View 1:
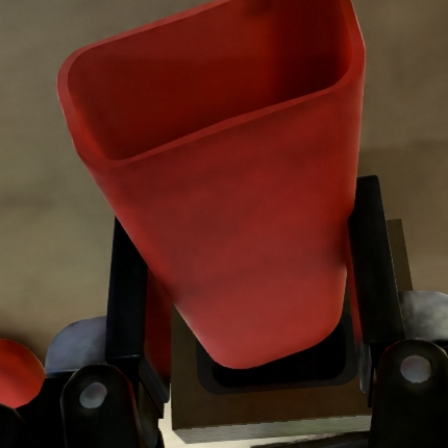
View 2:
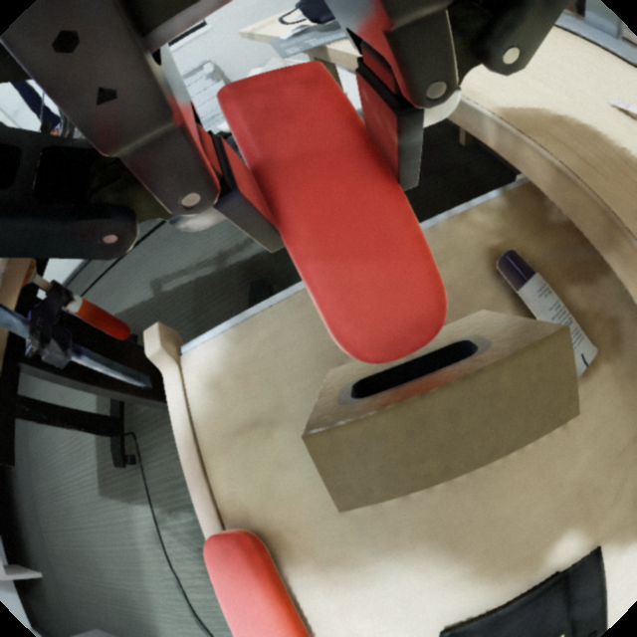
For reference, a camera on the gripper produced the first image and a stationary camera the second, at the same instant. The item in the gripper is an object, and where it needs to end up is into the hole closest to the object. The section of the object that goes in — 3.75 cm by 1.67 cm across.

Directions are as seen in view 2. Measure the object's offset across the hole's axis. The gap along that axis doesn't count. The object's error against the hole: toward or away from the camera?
Away
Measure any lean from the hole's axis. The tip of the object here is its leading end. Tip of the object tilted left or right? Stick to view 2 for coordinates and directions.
Right
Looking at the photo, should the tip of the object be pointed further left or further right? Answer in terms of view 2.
It should be pointed further left.
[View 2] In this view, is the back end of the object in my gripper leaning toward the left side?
Yes
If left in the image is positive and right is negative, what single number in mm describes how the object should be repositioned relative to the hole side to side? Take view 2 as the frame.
-0.8 mm
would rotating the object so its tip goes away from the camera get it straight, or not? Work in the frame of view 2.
yes
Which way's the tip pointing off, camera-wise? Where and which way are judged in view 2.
Toward the camera.
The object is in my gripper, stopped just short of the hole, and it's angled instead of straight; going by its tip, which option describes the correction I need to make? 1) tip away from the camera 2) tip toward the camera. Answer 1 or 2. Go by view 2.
1
